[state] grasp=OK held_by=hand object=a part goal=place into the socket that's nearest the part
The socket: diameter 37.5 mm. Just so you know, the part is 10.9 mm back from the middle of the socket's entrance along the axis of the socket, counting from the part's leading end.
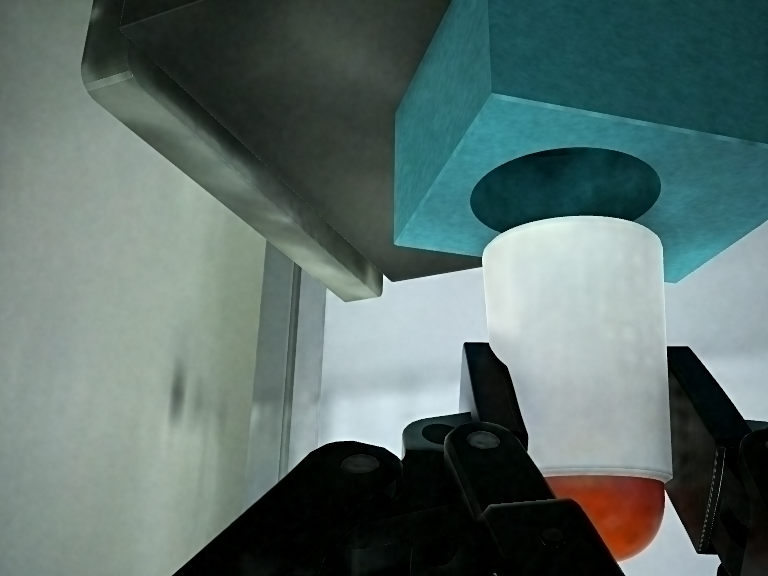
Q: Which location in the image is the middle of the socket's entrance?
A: (563, 198)
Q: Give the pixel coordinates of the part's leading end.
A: (570, 248)
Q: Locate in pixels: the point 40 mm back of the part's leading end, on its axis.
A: (582, 453)
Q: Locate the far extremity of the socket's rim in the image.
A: (567, 239)
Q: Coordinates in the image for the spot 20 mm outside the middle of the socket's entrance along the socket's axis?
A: (570, 289)
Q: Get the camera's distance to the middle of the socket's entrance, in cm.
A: 18.0 cm
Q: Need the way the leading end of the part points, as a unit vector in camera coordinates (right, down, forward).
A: [0.02, -0.94, 0.33]
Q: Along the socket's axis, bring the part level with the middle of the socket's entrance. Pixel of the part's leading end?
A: (566, 199)
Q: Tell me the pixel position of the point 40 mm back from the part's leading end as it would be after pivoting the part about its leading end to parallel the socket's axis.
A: (586, 449)
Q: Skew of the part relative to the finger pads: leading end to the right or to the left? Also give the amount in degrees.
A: 0 deg
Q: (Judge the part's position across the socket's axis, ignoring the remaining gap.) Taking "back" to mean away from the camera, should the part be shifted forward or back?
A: forward
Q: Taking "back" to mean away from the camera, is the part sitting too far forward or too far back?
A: too far back
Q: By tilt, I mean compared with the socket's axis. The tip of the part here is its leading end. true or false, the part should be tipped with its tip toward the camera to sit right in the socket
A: false
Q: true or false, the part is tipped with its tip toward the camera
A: true
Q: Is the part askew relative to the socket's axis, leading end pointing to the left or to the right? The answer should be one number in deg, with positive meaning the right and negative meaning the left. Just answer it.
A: 1
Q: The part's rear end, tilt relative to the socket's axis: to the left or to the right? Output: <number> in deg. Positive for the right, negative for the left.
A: -1
